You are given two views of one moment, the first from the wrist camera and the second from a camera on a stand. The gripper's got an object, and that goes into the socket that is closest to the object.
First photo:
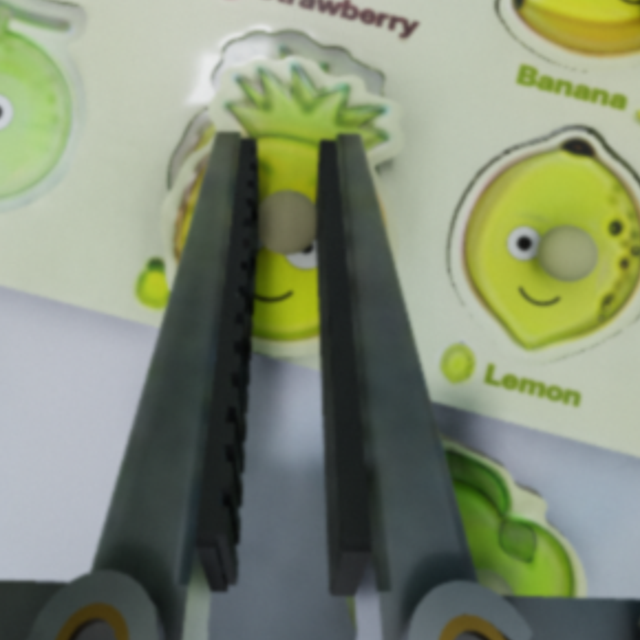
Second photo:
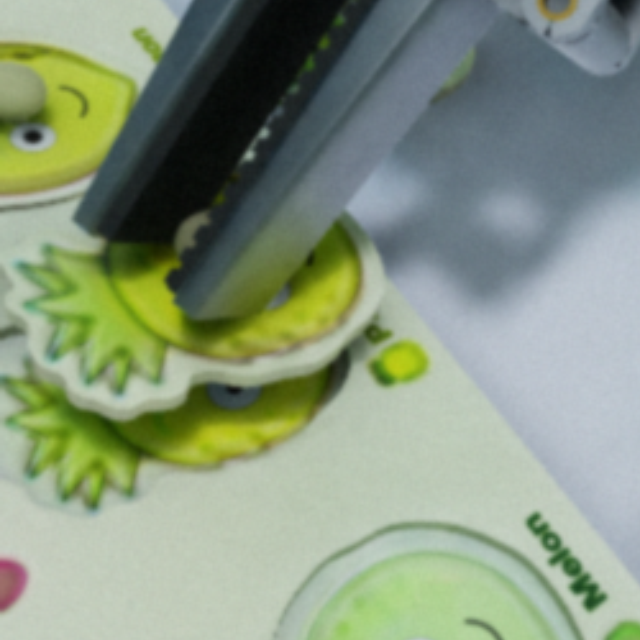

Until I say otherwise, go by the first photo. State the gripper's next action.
Swing the object's rear end 6° toward the top of the picture, pivoting on its leading end. Move the object 0.5 mm to the left and 9.1 mm toward the top of the picture. Then guide it straight in.
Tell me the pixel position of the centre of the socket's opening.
[282, 163]
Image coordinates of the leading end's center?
[284, 206]
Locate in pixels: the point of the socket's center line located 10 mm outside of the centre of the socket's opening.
[282, 163]
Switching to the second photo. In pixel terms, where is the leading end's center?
[205, 286]
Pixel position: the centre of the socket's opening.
[168, 362]
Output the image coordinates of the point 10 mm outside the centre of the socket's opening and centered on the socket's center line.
[167, 331]
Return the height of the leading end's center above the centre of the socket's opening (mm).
14.3 mm
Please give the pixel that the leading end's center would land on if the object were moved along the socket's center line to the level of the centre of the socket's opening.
[205, 332]
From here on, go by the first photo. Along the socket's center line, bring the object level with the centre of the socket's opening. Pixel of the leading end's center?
[284, 201]
